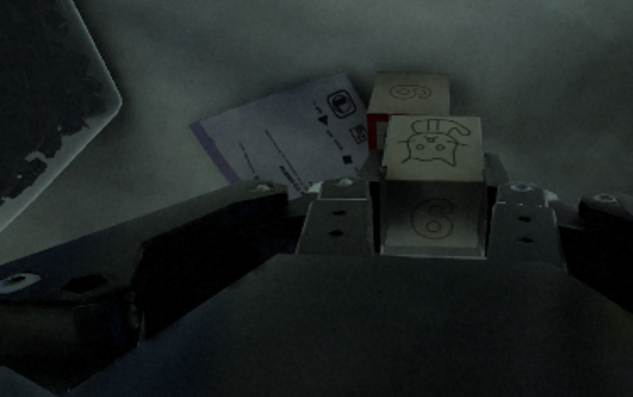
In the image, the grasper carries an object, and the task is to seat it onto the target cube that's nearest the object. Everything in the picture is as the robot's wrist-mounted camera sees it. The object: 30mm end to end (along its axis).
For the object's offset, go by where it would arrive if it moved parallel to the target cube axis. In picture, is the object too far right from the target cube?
Yes
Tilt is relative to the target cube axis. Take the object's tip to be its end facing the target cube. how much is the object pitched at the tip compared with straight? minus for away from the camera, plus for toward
+5°
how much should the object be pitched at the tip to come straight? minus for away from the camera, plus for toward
-5°
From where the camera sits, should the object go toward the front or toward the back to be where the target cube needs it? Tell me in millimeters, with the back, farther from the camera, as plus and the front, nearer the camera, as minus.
+7.5 mm
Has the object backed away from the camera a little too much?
No
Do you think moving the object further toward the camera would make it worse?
Yes
